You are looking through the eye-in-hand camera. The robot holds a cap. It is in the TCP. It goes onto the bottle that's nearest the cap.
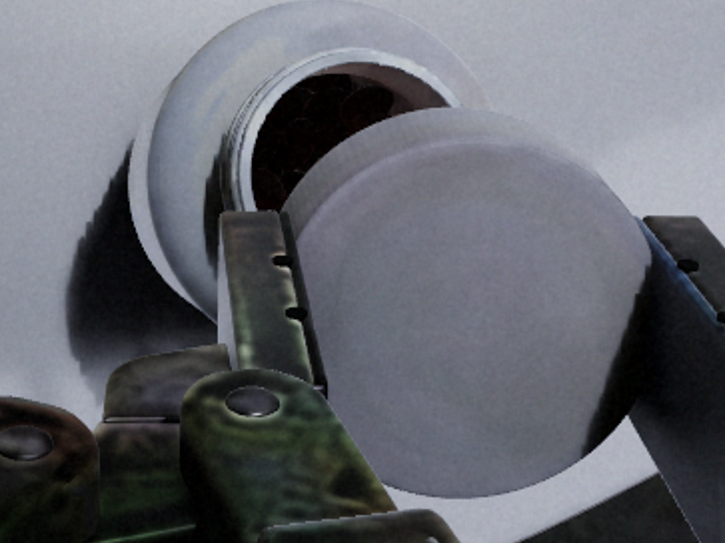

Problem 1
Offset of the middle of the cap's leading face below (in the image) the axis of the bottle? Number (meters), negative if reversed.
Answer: 0.013
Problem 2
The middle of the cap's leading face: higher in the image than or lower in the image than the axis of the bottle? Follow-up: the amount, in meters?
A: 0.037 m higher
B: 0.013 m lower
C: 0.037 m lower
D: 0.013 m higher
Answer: B
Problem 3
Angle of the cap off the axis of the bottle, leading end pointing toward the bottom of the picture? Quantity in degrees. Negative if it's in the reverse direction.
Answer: -19.7
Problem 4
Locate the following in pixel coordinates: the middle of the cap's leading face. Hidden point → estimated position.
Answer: (446, 283)
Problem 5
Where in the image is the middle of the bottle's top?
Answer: (363, 175)
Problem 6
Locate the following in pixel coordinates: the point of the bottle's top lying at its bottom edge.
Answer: (366, 304)
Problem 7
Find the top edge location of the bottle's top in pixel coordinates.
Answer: (360, 48)
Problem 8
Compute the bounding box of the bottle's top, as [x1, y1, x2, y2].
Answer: [239, 51, 486, 301]
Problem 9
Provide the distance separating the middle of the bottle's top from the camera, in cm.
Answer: 21.7 cm
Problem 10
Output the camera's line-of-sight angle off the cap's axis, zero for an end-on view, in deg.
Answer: 25.3 degrees
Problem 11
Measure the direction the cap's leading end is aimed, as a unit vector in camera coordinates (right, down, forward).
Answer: [0.01, -0.21, 0.98]
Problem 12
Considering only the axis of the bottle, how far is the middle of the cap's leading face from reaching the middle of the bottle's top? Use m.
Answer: Can't tell exactly from nearly end-on: about 0.031 to 0.053 m. A look from the side would settle it.
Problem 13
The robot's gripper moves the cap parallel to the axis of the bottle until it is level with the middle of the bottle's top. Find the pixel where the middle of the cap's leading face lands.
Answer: (365, 267)
